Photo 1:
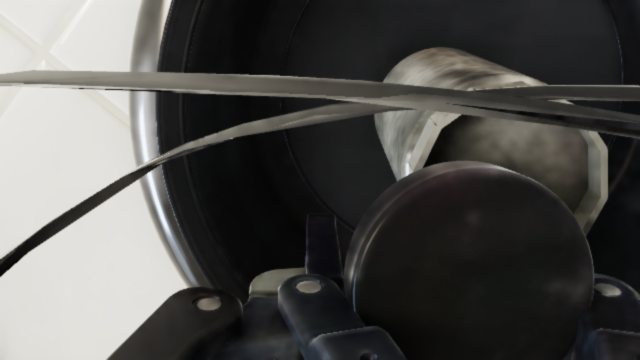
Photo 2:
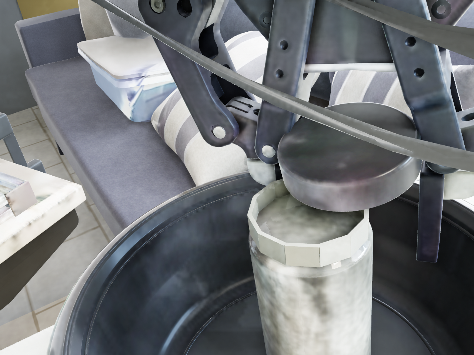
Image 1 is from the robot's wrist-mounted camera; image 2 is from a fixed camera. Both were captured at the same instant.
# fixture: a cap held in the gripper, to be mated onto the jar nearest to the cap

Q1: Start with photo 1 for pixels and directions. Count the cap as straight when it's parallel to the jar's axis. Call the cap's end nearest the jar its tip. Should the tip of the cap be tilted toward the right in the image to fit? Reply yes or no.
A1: yes
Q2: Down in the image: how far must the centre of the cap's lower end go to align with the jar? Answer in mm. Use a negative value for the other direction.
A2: -16.3
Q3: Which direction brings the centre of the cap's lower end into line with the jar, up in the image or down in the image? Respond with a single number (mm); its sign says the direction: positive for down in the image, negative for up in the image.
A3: -16.3
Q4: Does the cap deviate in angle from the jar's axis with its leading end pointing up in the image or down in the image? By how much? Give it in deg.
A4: Down, 6.7 deg
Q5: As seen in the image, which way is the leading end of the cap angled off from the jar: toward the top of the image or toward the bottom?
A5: bottom
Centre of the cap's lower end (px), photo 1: (457, 274)
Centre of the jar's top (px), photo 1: (511, 184)
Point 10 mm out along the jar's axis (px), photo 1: (526, 200)
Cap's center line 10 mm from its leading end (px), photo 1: (474, 291)
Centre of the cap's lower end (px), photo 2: (349, 165)
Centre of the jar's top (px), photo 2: (307, 206)
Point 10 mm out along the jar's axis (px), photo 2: (306, 181)
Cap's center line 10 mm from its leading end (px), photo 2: (346, 141)
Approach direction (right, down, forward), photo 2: [0.13, 0.83, 0.54]
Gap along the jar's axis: 6.3 mm
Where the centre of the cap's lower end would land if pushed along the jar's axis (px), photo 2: (349, 181)
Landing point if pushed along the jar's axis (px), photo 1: (451, 261)
